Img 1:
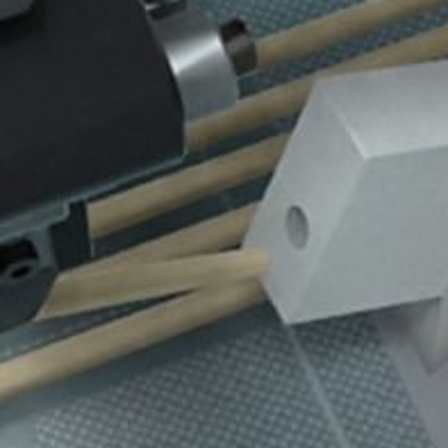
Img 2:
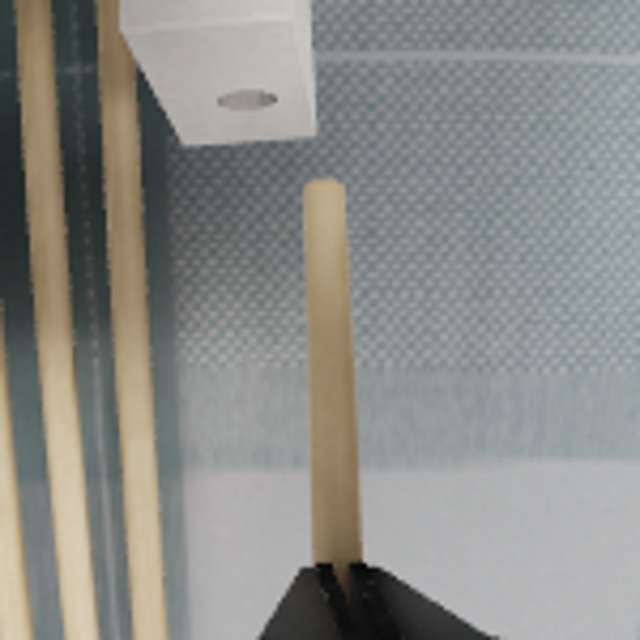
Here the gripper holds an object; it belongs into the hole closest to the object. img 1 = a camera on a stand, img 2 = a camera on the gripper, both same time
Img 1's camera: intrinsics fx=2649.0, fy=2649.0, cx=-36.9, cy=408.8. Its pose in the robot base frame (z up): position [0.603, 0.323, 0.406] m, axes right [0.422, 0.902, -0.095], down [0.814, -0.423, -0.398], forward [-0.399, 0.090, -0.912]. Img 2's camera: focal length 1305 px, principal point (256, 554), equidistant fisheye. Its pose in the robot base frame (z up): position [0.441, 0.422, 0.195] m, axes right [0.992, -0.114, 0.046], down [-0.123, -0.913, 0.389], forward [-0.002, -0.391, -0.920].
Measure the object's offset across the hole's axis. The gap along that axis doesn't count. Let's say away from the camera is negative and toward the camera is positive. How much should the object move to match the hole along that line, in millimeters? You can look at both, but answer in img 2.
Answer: -4 mm

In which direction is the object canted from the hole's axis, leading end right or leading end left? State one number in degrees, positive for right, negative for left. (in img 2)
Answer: 1

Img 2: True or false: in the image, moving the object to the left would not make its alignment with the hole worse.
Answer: True

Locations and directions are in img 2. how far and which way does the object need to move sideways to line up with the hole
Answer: 7 mm left

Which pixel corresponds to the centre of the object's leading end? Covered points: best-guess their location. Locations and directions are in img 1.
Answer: (265, 259)

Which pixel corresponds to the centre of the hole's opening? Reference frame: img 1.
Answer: (296, 227)

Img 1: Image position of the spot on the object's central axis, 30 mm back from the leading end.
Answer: (79, 293)

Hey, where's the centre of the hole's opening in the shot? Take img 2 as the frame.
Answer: (247, 100)

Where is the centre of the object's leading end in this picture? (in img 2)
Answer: (323, 181)

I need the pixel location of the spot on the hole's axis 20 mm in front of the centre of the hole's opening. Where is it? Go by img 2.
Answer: (255, 282)

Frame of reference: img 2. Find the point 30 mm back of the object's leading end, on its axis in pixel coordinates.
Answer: (334, 476)

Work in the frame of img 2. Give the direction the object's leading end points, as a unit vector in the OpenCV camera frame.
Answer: [-0.03, -1.00, -0.04]

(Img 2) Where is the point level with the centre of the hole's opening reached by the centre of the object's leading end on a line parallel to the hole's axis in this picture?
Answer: (318, 83)

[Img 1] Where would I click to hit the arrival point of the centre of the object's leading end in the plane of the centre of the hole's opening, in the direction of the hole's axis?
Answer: (328, 248)

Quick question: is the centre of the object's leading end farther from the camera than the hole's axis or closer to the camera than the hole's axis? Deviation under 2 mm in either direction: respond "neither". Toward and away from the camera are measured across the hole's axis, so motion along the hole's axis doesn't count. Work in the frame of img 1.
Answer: Closer

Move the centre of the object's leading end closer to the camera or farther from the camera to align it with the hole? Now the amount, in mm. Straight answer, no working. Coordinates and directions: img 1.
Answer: Farther, 8 mm

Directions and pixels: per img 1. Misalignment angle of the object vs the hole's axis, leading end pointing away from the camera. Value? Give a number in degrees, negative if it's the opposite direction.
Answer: -2

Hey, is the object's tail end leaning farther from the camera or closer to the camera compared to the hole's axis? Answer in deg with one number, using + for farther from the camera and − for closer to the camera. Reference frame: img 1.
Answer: 2
